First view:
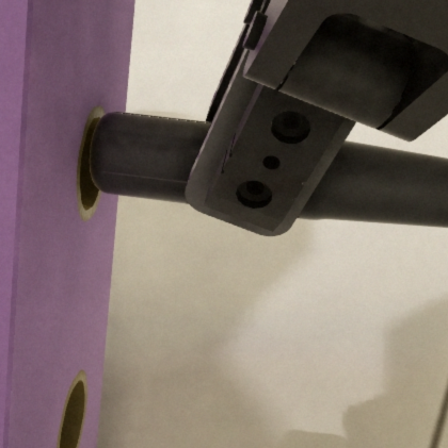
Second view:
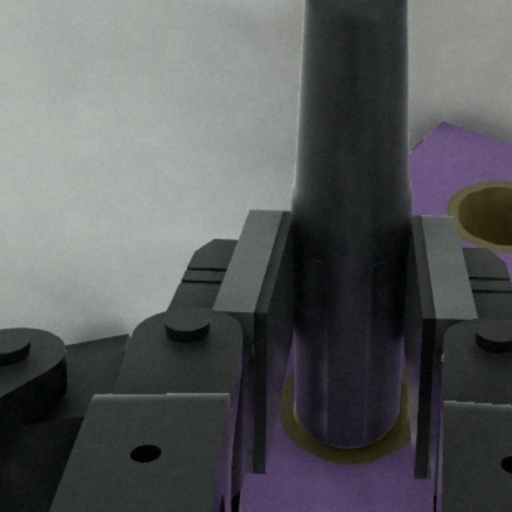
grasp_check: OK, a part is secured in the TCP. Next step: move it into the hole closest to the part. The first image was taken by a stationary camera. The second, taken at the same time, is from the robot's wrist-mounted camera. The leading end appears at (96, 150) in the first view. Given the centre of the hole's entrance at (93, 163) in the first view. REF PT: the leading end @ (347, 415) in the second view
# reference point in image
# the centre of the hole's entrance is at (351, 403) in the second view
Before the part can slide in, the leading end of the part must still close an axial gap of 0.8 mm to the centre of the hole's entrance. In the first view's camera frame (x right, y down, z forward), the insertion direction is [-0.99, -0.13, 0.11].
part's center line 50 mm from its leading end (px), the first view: (329, 178)
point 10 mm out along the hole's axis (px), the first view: (137, 169)
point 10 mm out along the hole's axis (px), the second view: (352, 363)
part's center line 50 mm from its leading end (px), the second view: (352, 183)
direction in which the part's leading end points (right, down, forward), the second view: [-0.04, 0.84, 0.54]
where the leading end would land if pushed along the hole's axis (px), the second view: (347, 418)
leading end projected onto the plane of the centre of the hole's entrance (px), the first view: (93, 150)
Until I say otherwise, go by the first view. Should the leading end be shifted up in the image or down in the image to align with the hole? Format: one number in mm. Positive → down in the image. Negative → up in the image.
3
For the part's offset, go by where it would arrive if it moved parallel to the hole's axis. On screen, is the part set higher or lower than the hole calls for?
higher
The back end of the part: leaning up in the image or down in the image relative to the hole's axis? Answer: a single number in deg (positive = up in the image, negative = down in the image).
0
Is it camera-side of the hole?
Yes.
